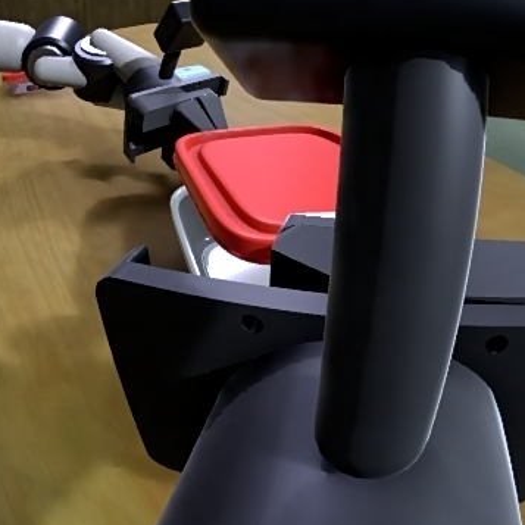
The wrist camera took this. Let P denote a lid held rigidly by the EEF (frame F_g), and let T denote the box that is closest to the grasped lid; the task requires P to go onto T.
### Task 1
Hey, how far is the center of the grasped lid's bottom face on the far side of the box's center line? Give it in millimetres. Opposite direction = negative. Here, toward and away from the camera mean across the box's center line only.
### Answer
1
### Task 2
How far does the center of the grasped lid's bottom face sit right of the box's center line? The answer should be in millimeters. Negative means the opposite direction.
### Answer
7
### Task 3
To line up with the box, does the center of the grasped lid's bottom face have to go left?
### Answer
Yes
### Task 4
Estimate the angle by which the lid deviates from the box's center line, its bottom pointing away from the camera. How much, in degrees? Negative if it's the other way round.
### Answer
-10
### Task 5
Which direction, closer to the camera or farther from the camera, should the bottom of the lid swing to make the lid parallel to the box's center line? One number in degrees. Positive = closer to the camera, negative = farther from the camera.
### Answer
-10
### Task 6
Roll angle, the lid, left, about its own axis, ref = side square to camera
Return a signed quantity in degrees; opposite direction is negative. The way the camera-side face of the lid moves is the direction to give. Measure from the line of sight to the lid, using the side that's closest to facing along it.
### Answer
-27
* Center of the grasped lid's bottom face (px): [293, 177]
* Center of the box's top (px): [278, 232]
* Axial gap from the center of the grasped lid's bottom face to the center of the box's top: 40 mm
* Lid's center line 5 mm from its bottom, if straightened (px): [293, 170]
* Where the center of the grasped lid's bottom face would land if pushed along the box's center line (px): [289, 232]
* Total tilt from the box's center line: 10°
